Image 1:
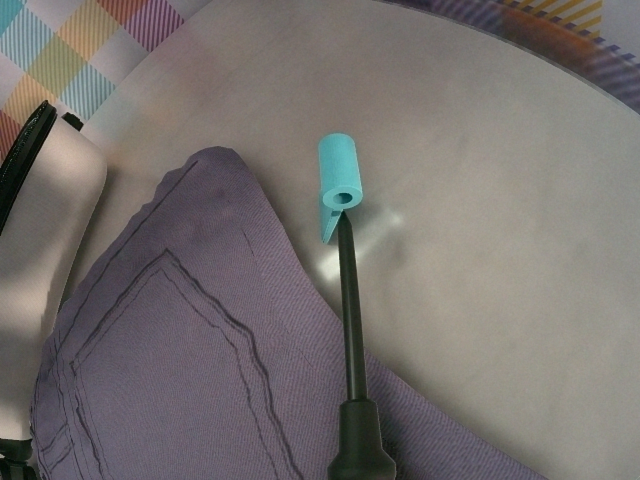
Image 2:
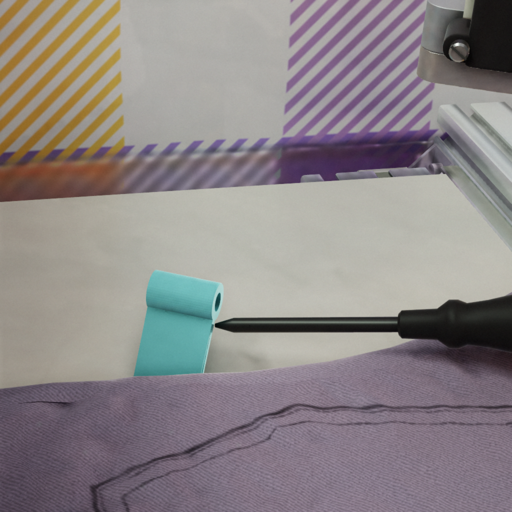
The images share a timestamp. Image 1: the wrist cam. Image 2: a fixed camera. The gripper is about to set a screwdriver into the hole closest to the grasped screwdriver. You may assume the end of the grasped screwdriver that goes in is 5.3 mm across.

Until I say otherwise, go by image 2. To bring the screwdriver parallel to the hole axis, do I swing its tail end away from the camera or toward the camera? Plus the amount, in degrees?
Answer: away, 4°
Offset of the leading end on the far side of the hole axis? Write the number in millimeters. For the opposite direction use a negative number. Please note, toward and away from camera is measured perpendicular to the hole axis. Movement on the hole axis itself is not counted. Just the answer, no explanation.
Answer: +2.3
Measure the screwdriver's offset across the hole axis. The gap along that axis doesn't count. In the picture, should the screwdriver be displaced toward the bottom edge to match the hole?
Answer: No
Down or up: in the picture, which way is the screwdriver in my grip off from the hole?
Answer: down
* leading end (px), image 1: [343, 212]
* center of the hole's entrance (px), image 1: [342, 198]
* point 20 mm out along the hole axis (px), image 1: [348, 252]
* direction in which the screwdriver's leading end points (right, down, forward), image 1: [-0.02, -0.78, 0.63]
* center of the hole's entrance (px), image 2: [217, 302]
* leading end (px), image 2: [215, 325]
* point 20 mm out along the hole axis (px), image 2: [272, 313]
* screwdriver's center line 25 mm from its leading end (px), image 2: [283, 325]
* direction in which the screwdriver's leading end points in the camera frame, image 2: [-0.96, 0.02, 0.27]
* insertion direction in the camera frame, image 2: [-0.96, -0.19, 0.21]
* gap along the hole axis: 0.3 mm
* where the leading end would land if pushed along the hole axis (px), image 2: [214, 325]
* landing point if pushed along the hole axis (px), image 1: [343, 211]
